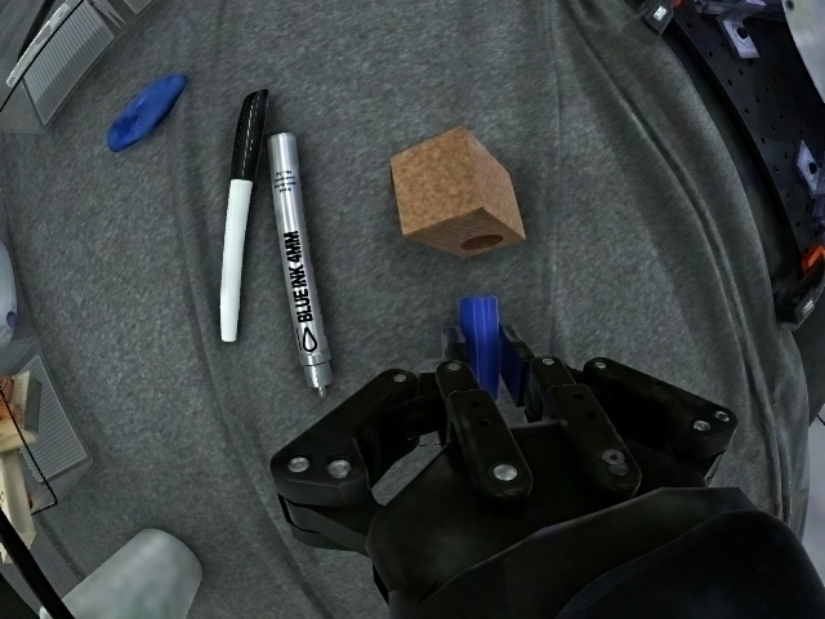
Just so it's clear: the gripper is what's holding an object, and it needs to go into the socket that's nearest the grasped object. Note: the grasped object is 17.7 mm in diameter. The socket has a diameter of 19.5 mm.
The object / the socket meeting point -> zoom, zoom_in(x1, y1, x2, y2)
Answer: zoom_in(380, 200, 590, 410)
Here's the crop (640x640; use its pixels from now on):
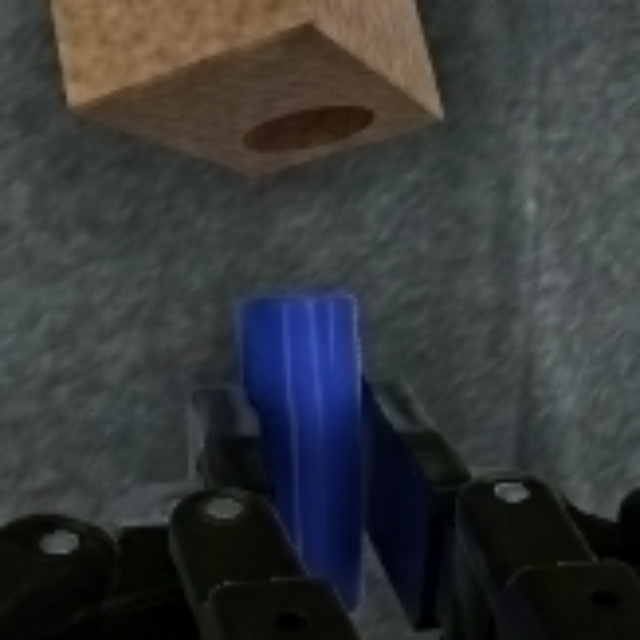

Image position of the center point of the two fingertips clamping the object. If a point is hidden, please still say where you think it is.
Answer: (300, 441)

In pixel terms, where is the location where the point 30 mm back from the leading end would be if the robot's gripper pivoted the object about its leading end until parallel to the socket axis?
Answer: (332, 499)

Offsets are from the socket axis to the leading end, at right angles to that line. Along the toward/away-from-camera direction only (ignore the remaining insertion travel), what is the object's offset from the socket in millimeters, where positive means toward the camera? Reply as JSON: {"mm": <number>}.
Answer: {"mm": -9.7}

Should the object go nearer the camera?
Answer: Yes

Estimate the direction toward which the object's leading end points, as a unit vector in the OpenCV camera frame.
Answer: [-0.05, -1.00, -0.02]

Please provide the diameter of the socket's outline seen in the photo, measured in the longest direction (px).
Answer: 136 px

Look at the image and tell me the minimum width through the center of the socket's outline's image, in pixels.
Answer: 38 px

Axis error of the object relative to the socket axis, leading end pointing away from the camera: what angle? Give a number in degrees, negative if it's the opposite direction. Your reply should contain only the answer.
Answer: -8

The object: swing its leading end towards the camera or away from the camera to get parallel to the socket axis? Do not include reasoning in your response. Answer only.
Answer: Away

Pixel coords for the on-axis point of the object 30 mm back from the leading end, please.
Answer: (305, 500)

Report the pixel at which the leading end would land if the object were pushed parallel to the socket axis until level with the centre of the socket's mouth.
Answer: (268, 156)

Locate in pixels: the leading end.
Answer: (296, 296)

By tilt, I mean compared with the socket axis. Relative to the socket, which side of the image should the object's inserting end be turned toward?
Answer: Left

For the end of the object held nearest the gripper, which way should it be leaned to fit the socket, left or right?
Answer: right

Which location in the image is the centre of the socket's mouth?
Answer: (308, 129)
